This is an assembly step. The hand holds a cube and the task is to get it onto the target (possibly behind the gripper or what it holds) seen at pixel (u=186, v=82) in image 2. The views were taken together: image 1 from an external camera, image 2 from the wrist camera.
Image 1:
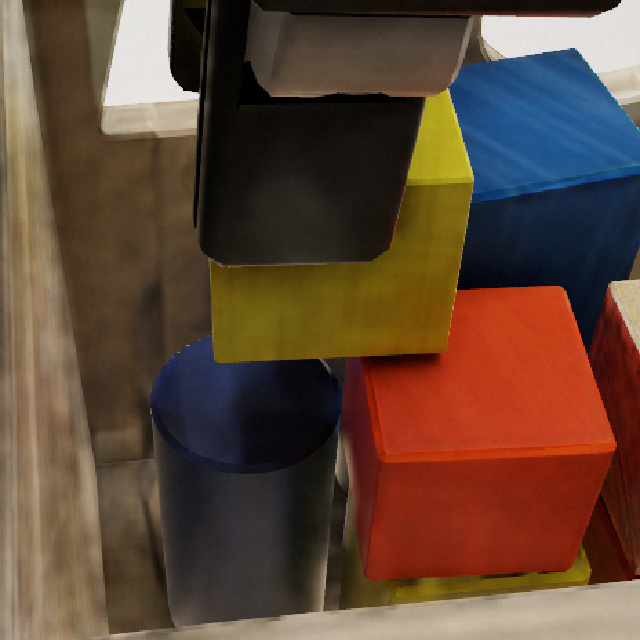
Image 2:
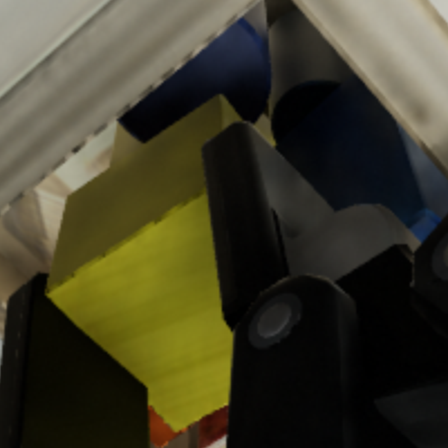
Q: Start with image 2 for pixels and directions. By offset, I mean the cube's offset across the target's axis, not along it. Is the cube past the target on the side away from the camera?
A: Yes

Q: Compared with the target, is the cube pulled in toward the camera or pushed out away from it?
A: Pushed out

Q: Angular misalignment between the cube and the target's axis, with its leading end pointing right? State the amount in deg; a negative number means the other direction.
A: -1

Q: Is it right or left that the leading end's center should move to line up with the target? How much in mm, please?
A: Left, 3 mm

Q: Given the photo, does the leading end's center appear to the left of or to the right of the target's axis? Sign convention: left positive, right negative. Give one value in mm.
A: -3

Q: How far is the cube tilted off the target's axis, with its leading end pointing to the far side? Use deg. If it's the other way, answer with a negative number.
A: +2

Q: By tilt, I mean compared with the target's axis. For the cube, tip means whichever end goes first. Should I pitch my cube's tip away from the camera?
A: No.
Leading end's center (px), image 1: x=320, y=282
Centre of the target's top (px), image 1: x=245, y=394
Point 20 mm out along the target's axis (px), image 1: x=245, y=299
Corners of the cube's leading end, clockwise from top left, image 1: x=207, y=217, x=413, y=207, x=447, y=355, x=214, y=366
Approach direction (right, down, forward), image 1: [0.01, 0.66, 0.75]
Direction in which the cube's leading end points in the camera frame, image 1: [0.03, 0.68, 0.74]
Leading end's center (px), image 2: x=198, y=214
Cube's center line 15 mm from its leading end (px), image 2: x=197, y=265
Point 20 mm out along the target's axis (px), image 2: x=183, y=134
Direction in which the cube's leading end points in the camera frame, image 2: [0.06, -0.49, 0.87]
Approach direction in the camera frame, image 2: [0.08, -0.52, 0.85]
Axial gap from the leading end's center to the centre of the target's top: 27 mm
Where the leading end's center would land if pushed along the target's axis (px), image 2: x=200, y=136
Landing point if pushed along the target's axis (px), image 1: x=311, y=412

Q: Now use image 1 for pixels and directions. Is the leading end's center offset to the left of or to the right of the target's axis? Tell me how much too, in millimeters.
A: Right, 10 mm

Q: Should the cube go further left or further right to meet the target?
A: left

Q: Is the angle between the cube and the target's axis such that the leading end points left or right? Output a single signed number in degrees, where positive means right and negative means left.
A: +1
